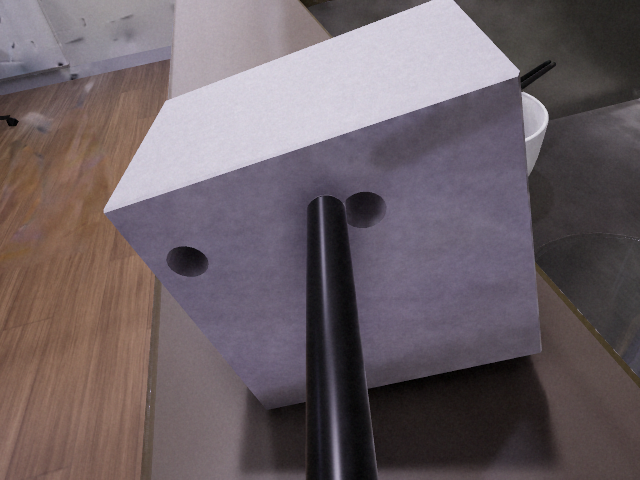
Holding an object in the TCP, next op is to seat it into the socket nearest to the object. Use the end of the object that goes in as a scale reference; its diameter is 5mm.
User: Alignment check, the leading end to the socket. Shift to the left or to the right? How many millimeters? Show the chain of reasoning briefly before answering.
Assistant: Leading end at (325,206), socket at (363,210)
Gap along the axis ≈ 4.4 mm
Pushed straight in, it lands at (324,185)
Its miss has a component of 36.6 px to the left
Scale that way ≈ 7.86 px/mm
Offset = 36.6 / 7.86 = 4.7 mm
So: right, 4.7 mm

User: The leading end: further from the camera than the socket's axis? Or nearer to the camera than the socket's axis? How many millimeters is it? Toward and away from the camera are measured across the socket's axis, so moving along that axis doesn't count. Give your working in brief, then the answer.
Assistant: Leading end at (325,206), socket at (363,210)
Gap along the axis ≈ 4.4 mm
Pushed straight in, it lands at (324,185)
Its miss has a component of 28.7 px nearer to the camera
Scale that way ≈ 6.43 px/mm
Offset = 28.7 / 6.43 = 4.5 mm
So: nearer, 4.5 mm

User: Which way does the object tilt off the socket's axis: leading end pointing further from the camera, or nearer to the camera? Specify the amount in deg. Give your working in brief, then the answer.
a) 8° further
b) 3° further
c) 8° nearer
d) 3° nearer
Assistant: Leading end at (325,206)
20 mm back along its center line: (334,352)
If it were straight, that would be at (331,346)
The difference has a component of 6.5 px further from the camera
At about 7.23 px/mm, that's 6.5 / 7.23 = 0.9 mm
Its rear end leans asin(0.9 / 20) = 3° that way, so its leading end points nearer to the camera
So: d
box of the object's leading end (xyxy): [306, 190, 344, 221]
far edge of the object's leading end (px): (327,221)
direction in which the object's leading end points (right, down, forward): [-0.03, -0.68, 0.74]
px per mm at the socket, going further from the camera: 6.2
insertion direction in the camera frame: [-0.02, -0.64, 0.76]
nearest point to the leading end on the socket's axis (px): (367,231)
